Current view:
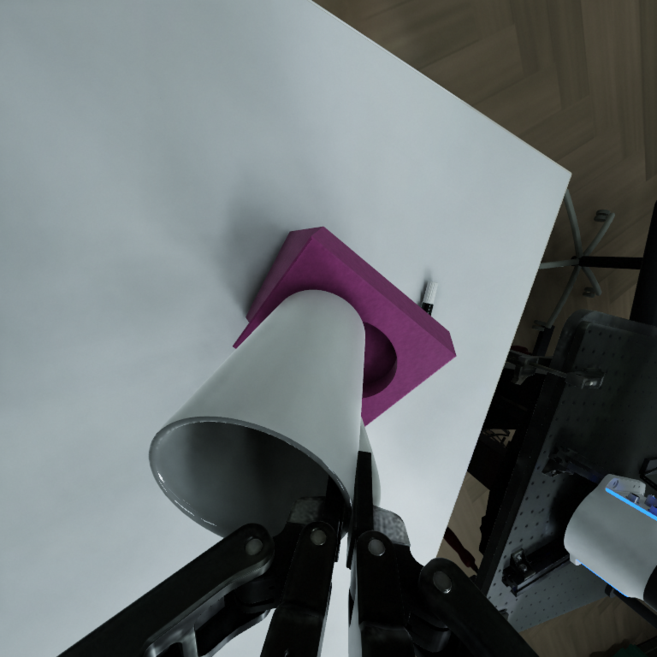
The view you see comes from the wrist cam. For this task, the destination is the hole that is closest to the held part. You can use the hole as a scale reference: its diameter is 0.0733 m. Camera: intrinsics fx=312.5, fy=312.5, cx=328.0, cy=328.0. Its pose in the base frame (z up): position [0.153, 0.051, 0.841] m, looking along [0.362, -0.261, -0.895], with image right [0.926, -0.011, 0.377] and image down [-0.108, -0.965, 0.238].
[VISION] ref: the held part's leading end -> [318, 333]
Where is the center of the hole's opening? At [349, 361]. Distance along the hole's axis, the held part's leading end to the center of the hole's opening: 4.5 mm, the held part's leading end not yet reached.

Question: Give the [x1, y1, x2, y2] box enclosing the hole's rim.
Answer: [303, 318, 397, 398]
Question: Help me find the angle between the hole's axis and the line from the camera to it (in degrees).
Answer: 34°
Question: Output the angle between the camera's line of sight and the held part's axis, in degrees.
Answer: 33°
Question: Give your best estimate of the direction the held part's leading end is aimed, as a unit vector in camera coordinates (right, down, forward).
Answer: [0.20, -0.49, 0.85]
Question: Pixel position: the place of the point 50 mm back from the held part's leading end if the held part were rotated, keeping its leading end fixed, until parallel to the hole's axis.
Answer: [298, 371]
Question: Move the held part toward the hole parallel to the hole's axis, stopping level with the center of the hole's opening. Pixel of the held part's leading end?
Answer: [319, 330]
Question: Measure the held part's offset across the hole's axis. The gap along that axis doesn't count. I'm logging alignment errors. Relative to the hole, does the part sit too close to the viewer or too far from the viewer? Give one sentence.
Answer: It sits too close to the viewer.
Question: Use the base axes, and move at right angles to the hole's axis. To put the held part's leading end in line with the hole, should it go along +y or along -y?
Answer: -y
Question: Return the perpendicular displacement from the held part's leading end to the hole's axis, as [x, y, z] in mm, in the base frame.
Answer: [20.9, -25.2, 7.9]
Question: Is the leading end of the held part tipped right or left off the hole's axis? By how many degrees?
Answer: Left, 1°
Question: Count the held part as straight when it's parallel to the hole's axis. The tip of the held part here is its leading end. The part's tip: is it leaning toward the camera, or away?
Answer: toward
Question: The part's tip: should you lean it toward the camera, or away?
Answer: away
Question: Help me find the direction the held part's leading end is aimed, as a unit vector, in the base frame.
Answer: [0.54, 0.25, -0.80]
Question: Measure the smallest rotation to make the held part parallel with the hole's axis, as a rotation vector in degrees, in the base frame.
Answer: [-2, 0, -1]
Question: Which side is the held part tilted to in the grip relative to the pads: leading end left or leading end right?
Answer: Right
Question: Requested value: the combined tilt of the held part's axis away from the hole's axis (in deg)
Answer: 2°
